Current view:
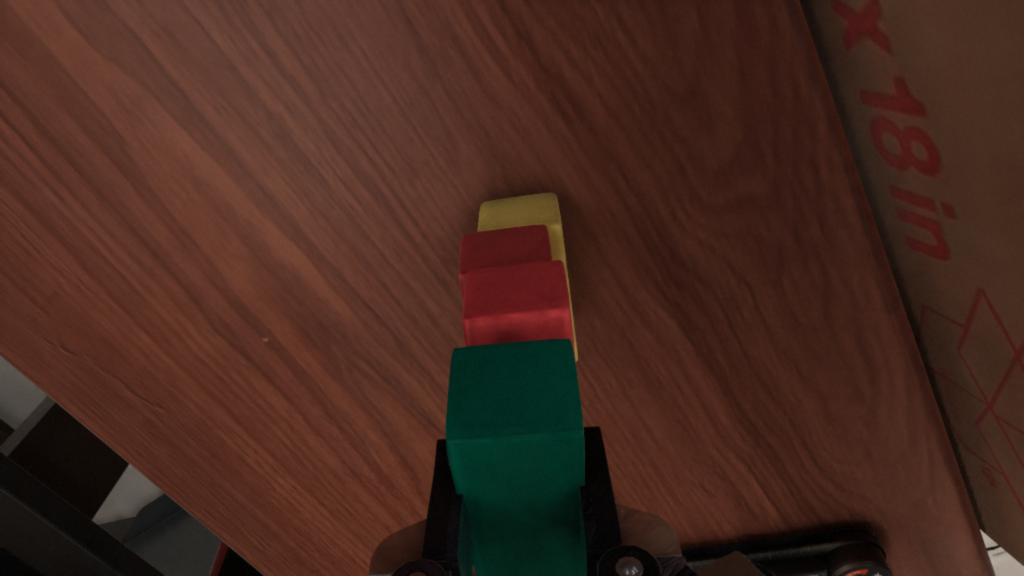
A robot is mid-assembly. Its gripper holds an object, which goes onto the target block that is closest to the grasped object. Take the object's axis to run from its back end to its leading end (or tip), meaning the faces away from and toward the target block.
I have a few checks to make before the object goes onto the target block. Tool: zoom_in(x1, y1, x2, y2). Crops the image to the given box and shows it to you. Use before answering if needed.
zoom_in(290, 156, 710, 576)
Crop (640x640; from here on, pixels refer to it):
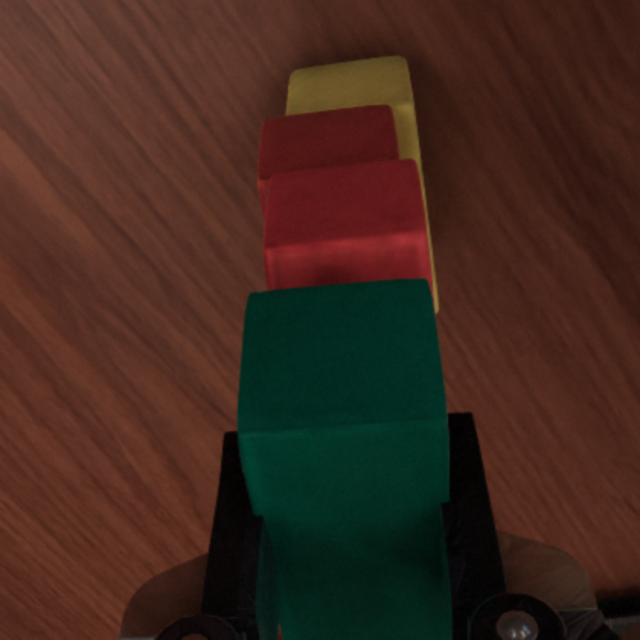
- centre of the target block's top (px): [361, 378]
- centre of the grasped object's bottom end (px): [351, 407]
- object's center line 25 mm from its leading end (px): [358, 533]
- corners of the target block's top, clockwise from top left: [256, 250], [430, 233], [450, 487], [302, 500]
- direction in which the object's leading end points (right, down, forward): [-0.03, -0.62, 0.79]
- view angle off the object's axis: 49.8 deg
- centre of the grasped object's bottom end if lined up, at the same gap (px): [362, 415]
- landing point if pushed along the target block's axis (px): [350, 369]
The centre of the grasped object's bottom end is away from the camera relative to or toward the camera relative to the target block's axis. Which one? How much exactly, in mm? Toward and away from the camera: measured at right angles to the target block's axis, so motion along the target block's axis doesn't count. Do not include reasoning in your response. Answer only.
toward, 2.0 mm
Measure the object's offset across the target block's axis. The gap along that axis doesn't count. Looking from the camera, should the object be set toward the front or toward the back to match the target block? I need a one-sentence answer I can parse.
It should be set toward the back.
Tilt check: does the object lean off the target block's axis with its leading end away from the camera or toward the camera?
toward
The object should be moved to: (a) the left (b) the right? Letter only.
b
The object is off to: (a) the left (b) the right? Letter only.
a
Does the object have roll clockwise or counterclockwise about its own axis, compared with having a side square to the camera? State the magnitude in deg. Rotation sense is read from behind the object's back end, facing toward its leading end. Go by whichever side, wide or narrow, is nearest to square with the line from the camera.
counterclockwise, 2.5 deg
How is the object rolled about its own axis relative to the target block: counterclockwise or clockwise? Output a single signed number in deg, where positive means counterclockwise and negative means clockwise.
-1.4
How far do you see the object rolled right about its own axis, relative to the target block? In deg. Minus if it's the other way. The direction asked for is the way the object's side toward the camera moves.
+1.4
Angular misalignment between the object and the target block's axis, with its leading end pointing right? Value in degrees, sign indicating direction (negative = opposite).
-0.9
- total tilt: 8.5 deg
